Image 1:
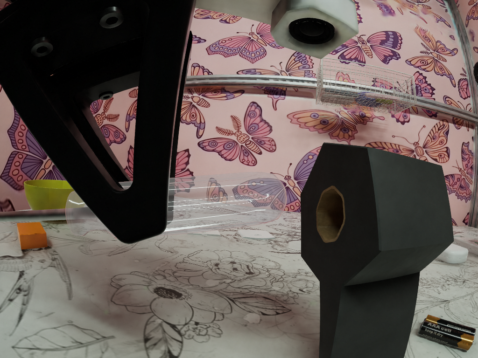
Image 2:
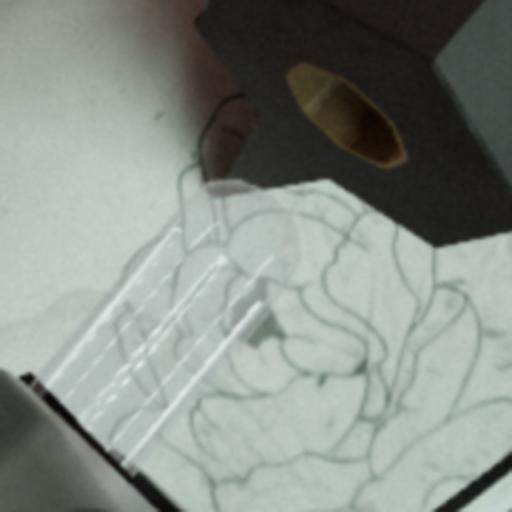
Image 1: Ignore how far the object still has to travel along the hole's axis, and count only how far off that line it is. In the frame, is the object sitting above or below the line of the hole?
Above

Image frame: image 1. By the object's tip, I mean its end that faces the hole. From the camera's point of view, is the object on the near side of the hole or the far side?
The far side.

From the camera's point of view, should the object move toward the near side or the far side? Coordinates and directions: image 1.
Toward the near side.

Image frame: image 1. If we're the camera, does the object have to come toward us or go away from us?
toward us

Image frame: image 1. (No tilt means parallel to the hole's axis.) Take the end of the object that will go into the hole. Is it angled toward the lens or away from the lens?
Away from the lens

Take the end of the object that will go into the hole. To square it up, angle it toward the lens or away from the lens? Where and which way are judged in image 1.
Toward the lens

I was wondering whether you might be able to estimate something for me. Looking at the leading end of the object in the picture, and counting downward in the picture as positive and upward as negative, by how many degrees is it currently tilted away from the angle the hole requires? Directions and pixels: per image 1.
-11°

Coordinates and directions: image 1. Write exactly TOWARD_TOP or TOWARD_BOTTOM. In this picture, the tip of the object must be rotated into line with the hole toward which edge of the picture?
TOWARD_BOTTOM

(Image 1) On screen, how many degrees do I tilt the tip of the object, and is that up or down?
11°, down
